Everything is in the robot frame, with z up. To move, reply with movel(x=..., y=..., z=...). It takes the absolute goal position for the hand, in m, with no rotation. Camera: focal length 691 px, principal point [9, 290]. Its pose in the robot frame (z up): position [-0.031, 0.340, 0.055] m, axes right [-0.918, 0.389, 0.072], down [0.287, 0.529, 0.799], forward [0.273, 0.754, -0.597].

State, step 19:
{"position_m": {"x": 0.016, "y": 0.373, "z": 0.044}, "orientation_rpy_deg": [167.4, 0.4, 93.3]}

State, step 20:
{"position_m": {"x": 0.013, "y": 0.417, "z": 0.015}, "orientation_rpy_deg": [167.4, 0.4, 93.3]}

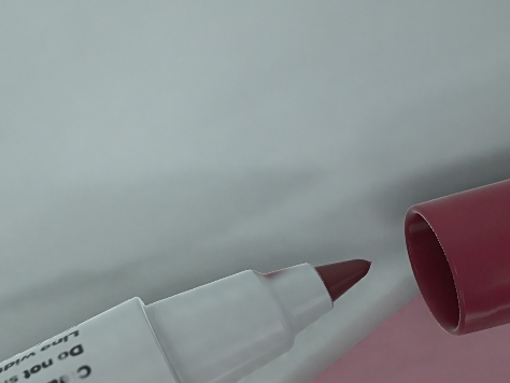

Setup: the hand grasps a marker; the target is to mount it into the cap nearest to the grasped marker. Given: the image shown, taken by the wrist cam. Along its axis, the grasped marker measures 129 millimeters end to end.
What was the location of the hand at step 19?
{"x": 0.016, "y": 0.373, "z": 0.044}
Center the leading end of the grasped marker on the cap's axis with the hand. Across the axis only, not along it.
movel(x=0.013, y=0.421, z=0.016)
